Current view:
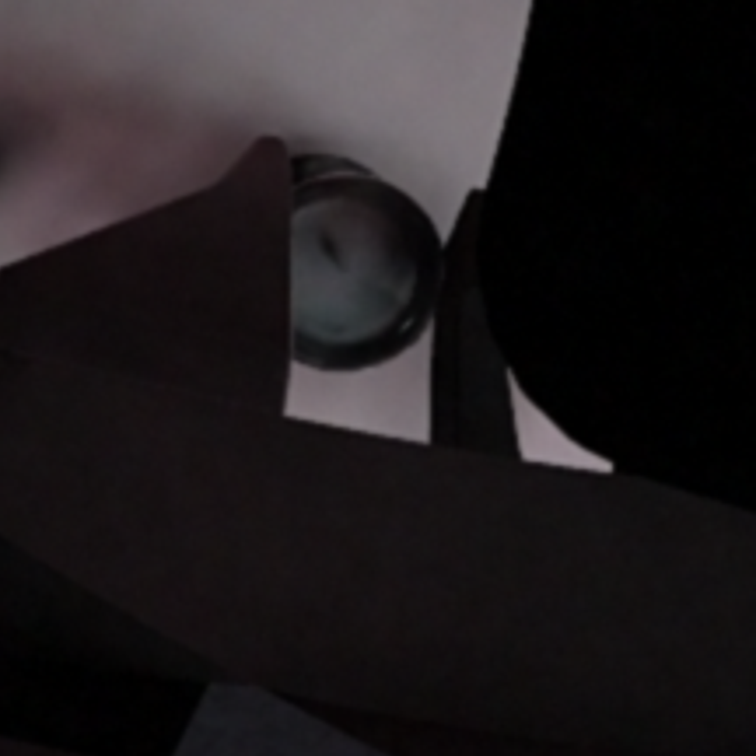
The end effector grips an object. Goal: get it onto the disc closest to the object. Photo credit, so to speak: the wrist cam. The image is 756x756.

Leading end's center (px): [344, 272]
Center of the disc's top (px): [319, 254]
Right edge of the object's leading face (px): [442, 269]
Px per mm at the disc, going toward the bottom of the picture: 6.7
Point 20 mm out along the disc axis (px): [355, 277]
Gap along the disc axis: 15.6 mm
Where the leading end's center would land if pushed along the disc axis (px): [317, 255]
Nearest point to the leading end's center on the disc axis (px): [346, 271]
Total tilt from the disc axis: 7 degrees
